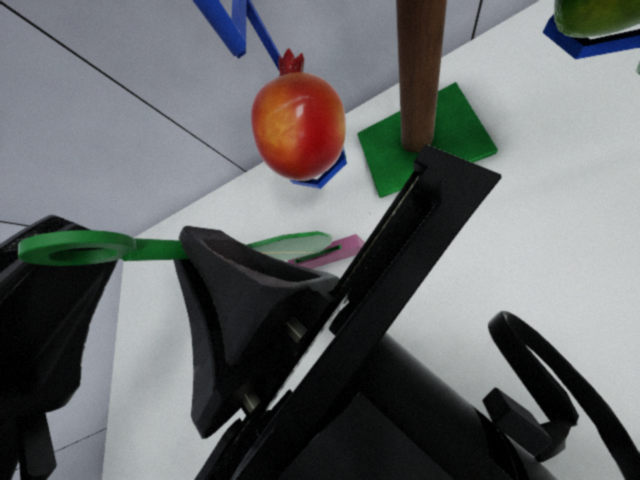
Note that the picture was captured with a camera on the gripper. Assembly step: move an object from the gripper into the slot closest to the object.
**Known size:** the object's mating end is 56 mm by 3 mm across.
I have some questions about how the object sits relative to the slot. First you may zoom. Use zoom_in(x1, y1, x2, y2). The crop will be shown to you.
zoom_in(120, 60, 390, 330)
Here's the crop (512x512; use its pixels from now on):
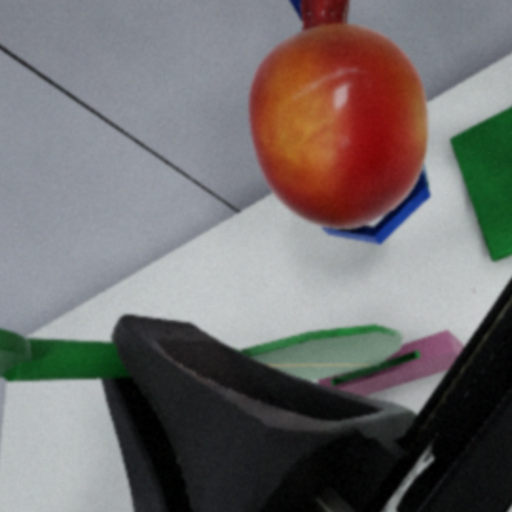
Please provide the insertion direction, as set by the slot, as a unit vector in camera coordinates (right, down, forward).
[0.41, 0.21, 0.89]
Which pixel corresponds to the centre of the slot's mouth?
(373,368)
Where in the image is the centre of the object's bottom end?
(377,362)
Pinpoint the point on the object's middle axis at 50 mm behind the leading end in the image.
(333,362)
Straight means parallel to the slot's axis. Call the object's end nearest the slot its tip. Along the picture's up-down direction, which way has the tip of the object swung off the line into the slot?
Upward
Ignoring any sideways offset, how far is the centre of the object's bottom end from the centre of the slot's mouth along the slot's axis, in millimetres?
Unclear at this size: roughly 0 to 22 mm. A closer look would help.
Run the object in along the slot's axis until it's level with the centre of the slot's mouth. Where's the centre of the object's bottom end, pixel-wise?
(381,363)
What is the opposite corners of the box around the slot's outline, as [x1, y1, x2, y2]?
[333, 351, 416, 385]
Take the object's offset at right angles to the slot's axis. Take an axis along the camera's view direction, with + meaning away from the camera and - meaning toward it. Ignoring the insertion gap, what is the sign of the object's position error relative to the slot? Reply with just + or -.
-
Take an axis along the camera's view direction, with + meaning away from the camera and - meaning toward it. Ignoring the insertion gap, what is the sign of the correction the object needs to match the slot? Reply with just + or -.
+
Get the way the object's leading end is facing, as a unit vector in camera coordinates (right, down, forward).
[0.43, 0.05, 0.90]
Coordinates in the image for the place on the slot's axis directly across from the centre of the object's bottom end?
(369,367)
